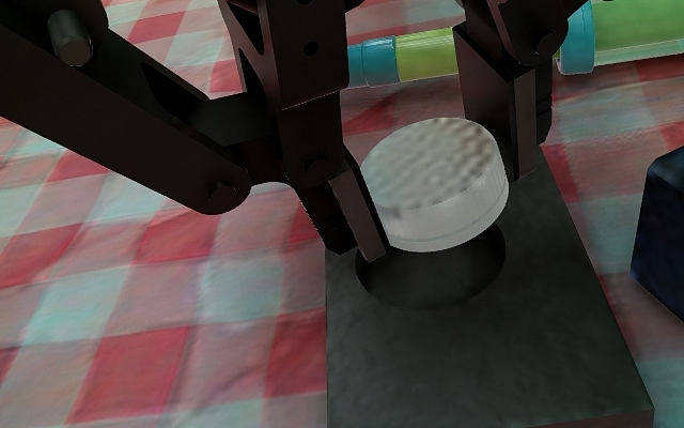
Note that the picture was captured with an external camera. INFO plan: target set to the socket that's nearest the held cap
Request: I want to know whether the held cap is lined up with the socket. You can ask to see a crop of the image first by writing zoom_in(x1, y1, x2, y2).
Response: zoom_in(270, 30, 630, 390)
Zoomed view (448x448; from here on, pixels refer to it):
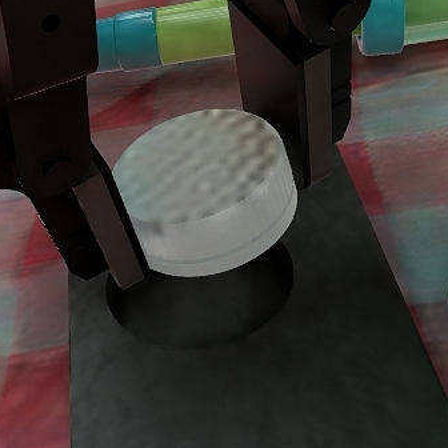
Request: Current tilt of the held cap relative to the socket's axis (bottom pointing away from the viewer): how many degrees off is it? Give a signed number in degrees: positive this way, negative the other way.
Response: 1
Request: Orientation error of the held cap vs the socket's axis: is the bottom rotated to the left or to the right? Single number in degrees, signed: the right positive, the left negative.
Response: 7
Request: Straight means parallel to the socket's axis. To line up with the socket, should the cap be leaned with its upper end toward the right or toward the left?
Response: Its upper end should be leaned toward the right.
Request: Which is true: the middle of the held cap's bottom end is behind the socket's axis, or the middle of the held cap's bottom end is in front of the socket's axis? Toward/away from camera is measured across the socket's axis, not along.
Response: behind
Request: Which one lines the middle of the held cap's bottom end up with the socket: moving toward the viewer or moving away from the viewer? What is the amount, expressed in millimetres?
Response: toward, 3 mm
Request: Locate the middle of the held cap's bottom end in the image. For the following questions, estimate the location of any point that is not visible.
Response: [209, 212]
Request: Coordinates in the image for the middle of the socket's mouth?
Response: [197, 276]
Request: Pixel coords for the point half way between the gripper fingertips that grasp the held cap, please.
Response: [198, 185]
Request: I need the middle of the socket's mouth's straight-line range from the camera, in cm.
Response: 18.3 cm
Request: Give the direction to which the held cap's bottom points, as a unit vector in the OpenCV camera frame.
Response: [0.34, 0.70, 0.63]
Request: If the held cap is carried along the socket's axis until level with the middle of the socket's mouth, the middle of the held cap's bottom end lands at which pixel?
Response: [218, 263]
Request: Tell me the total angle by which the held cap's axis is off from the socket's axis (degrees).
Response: 7 degrees
